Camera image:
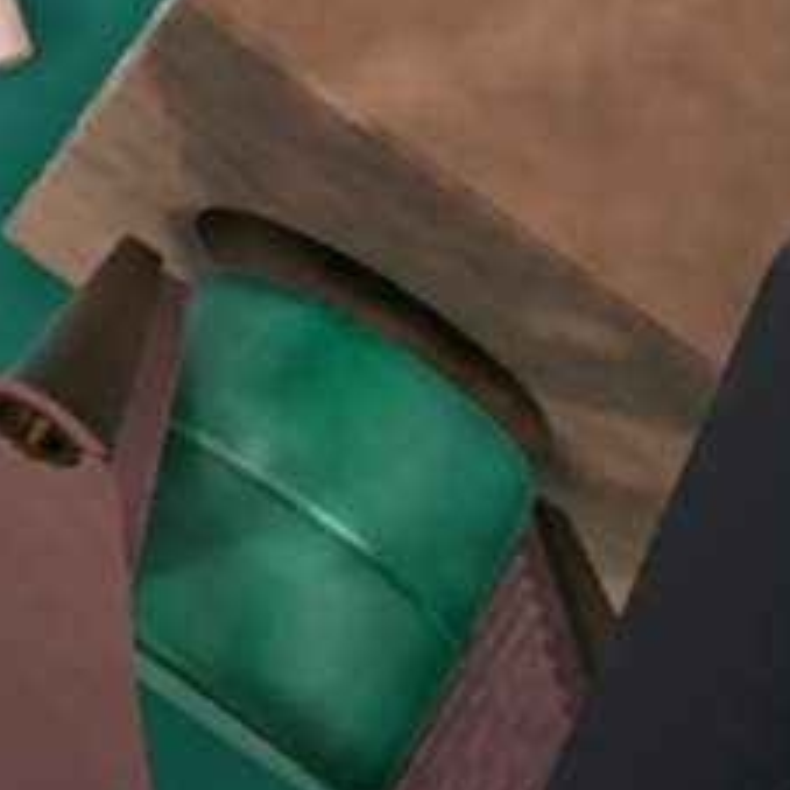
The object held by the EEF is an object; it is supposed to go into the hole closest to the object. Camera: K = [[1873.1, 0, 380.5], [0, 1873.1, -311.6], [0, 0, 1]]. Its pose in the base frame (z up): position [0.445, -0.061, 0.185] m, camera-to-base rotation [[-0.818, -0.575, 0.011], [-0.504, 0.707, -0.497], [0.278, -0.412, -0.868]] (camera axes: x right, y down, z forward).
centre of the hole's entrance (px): (368, 331)
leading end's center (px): (368, 377)
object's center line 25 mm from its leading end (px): (194, 678)
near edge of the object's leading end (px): (393, 336)
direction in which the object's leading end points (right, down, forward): [0.51, -0.71, 0.49]
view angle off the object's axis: 78°
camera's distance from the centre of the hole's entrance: 16.0 cm

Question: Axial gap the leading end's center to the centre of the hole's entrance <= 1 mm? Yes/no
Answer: no
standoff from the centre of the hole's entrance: 3.0 mm
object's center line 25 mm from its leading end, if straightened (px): (196, 679)
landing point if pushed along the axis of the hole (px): (387, 345)

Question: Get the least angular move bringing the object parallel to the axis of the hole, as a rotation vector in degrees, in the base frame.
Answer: [0, 0, 0]

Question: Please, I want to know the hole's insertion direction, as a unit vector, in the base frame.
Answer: [0.00, -1.00, 0.00]

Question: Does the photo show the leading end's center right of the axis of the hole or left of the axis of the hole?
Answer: right

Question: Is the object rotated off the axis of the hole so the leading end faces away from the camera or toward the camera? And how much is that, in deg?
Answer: 0°

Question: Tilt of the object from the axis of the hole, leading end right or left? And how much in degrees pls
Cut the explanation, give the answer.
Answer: 0°

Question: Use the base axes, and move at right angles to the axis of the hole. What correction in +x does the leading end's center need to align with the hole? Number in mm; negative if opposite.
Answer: 1.9

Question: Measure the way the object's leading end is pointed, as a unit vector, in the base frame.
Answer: [-0.01, -1.00, 0.01]
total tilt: 1°
